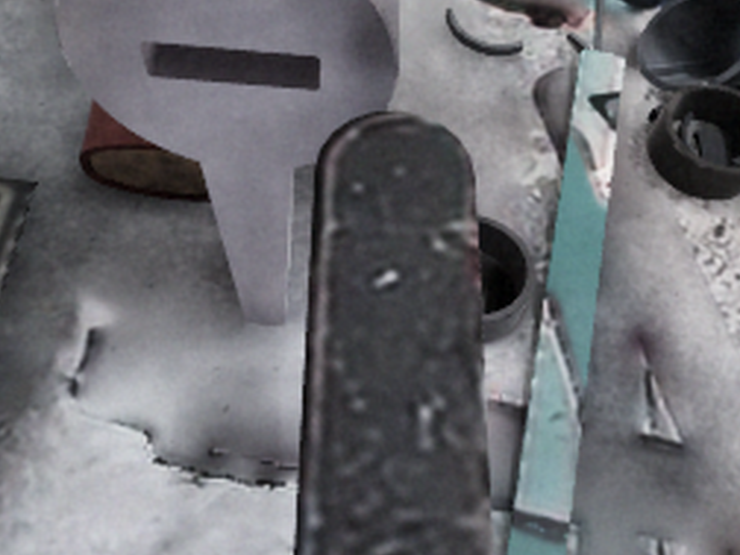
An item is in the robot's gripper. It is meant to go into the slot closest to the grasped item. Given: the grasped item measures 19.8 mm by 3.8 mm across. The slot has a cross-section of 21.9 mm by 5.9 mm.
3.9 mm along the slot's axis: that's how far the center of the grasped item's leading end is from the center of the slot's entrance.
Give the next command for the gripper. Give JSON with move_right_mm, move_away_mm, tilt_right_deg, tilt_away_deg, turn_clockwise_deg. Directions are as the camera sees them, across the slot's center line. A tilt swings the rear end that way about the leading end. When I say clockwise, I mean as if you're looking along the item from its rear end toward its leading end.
{"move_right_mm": -20.8, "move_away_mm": -1.7, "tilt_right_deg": 0, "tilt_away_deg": 2, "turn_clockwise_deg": 3}
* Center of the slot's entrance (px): (232, 66)
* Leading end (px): (395, 118)
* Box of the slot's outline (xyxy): [138, 40, 320, 90]
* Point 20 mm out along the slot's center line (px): (217, 199)
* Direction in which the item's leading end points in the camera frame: [-0.01, -0.92, 0.40]
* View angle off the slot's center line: 47°
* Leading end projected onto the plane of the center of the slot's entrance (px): (395, 95)
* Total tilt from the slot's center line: 2°
